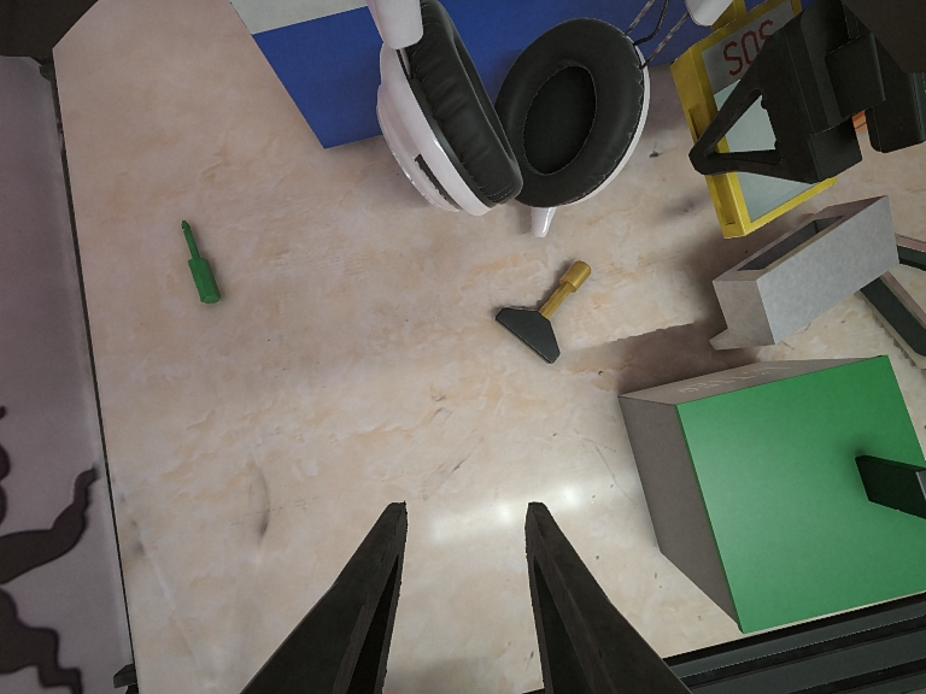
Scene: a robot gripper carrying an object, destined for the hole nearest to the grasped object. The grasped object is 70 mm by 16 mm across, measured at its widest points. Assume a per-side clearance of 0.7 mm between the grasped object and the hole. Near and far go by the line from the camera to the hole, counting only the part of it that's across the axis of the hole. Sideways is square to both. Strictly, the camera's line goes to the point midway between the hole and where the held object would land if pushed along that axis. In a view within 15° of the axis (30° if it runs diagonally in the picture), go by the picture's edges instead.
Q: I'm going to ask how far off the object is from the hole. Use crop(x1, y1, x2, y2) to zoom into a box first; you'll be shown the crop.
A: crop(556, 0, 926, 370)
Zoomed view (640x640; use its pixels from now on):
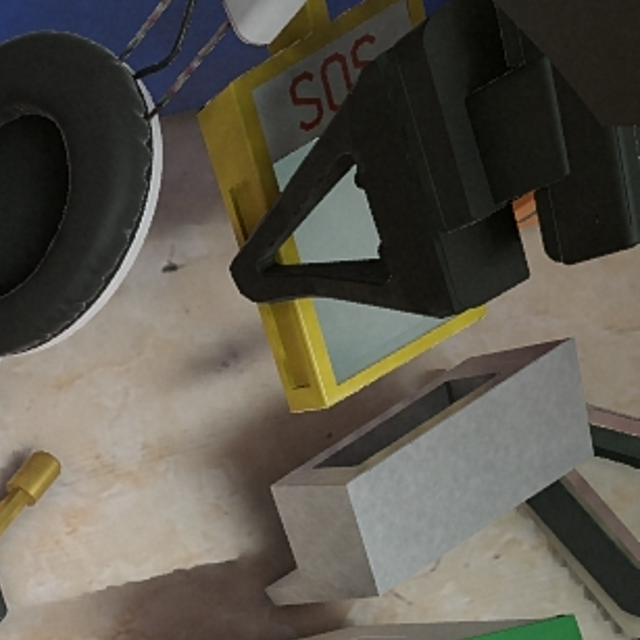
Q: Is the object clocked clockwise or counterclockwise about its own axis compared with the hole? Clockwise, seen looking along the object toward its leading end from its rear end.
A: clockwise
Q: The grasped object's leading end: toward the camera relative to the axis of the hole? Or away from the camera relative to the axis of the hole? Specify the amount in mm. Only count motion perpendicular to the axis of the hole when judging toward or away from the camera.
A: Can't tell exactly from this view: probably between 2 mm away and 13 mm away. A closer look or another angle would help.
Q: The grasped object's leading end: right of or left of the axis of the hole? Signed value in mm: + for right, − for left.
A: -1
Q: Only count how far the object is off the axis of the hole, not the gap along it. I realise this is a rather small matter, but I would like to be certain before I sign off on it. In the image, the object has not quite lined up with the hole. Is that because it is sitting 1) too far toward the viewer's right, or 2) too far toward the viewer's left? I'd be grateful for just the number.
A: 2
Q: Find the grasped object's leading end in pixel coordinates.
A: (385, 366)
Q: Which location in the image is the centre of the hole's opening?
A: (403, 421)
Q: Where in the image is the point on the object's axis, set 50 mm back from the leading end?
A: (352, 242)
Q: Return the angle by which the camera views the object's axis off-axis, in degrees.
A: 75°
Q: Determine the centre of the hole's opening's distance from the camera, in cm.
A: 32.0 cm
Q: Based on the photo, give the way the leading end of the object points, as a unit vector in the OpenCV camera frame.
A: [0.50, 0.83, 0.24]
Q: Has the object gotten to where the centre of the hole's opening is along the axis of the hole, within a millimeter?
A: no
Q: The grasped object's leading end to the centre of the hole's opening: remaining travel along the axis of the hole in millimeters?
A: 23 mm
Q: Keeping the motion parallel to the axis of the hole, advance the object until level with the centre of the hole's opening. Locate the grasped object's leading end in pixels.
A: (399, 418)
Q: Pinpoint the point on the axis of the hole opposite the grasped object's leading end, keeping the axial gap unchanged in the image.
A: (389, 368)
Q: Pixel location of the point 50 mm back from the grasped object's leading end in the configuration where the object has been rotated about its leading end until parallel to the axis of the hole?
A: (352, 242)
